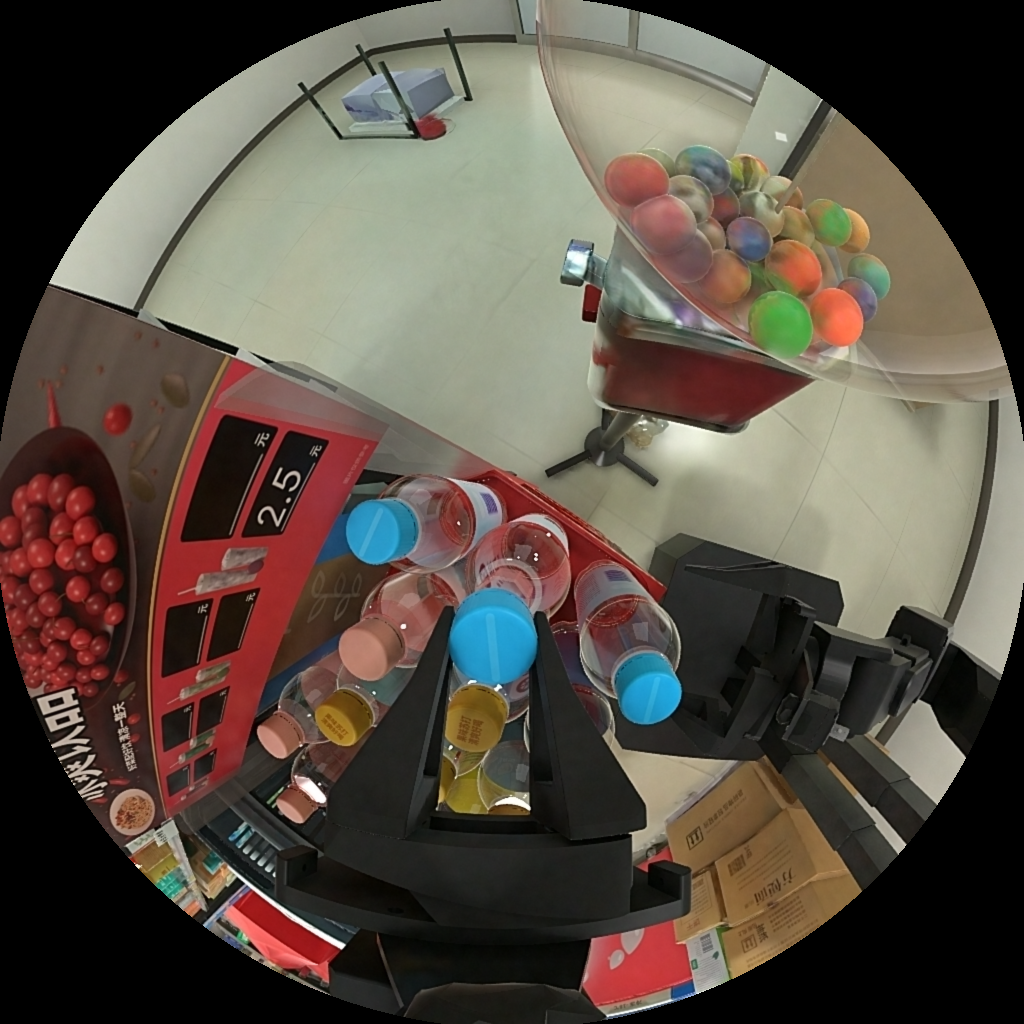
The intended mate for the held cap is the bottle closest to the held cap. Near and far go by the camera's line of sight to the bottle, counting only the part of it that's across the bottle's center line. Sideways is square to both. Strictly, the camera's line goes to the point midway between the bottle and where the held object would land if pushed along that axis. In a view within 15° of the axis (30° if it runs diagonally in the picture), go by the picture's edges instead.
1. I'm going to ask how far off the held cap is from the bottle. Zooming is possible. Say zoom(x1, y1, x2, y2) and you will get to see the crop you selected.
zoom(410, 530, 540, 660)
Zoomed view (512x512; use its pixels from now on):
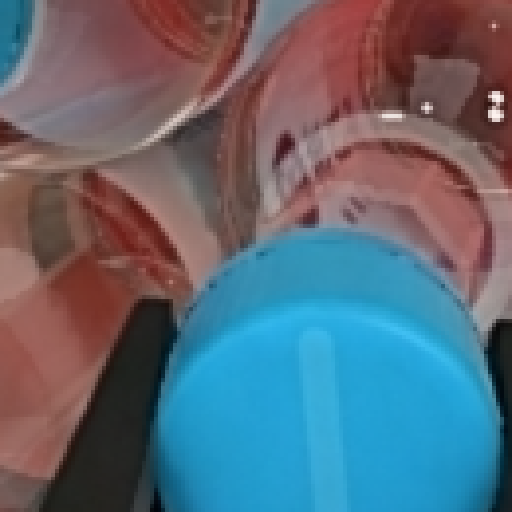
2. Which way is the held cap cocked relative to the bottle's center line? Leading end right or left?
Left
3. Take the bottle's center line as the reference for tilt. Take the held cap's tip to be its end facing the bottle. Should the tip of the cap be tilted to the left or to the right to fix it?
The tip should be tilted to the right.
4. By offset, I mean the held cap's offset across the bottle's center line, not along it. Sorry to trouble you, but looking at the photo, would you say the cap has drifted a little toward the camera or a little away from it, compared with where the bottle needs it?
away
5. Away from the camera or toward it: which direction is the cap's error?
Away from the camera.
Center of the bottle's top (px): (359, 289)
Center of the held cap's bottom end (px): (328, 378)
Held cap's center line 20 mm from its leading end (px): (327, 466)
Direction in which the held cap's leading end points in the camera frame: [-0.05, -0.05, 1.00]
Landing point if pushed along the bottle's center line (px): (358, 324)
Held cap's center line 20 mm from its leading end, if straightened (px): (281, 460)
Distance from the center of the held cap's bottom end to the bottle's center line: 4 mm
